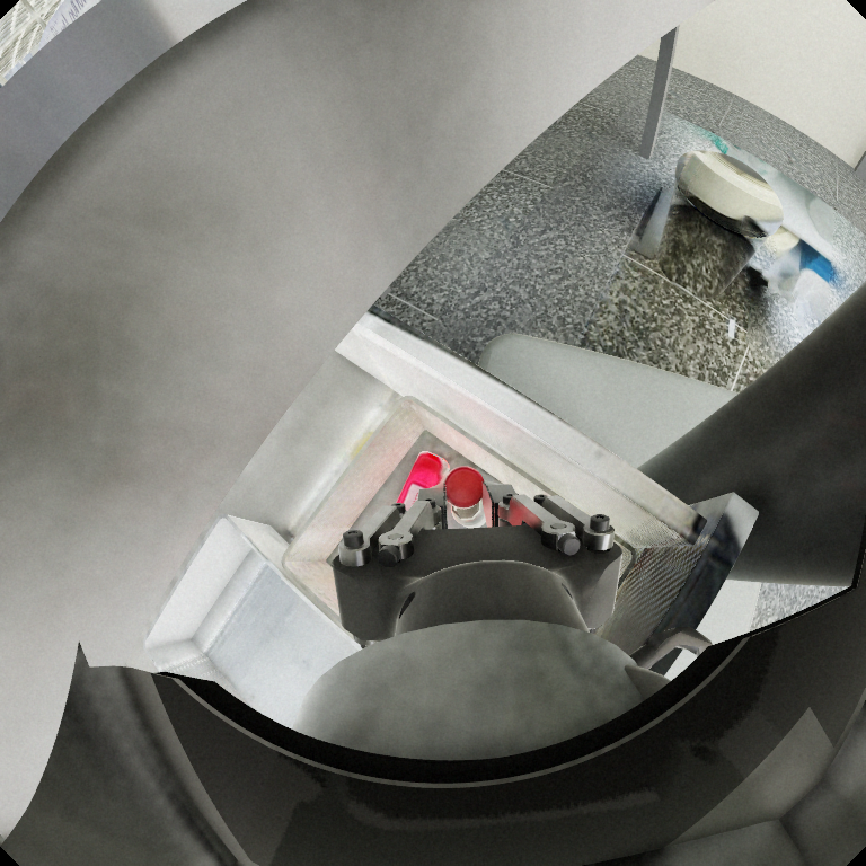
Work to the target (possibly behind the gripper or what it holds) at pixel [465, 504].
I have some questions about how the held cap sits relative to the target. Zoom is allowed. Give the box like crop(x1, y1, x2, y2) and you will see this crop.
crop(410, 440, 530, 560)
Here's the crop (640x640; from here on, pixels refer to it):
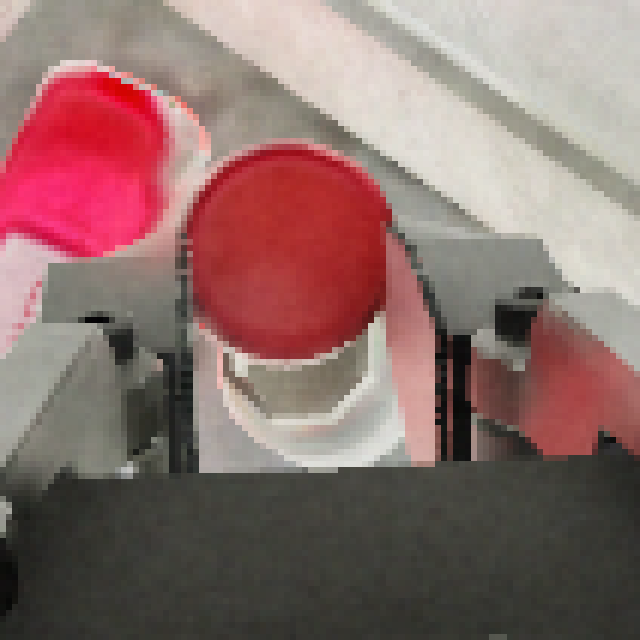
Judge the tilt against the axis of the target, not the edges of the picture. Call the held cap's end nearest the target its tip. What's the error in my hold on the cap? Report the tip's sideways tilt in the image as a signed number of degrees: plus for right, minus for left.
-7.6°
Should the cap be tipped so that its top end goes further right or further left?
left
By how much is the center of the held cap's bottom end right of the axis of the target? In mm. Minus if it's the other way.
0.2
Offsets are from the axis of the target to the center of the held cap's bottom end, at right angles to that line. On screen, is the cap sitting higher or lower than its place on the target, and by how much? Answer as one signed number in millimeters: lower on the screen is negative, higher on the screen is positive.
+7.4 mm
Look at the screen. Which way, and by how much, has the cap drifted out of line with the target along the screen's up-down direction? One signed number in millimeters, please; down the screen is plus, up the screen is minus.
-7.4 mm
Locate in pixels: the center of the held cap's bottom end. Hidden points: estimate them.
(283, 261)
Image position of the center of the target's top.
(296, 343)
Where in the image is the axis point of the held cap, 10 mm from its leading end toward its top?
(286, 252)
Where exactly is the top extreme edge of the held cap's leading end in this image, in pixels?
(282, 155)
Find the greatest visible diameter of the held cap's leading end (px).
215
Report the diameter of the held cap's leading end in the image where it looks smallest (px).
210
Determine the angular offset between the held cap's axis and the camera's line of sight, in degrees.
5.5
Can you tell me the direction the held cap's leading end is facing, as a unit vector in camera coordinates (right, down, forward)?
[0.04, 0.22, 0.97]
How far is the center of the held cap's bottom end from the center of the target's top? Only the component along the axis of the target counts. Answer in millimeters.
Unclear from nearly end-on: about 2 to 28 mm. A side view would settle it.
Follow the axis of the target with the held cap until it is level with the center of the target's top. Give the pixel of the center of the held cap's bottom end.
(296, 278)
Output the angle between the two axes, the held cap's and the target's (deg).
8.3
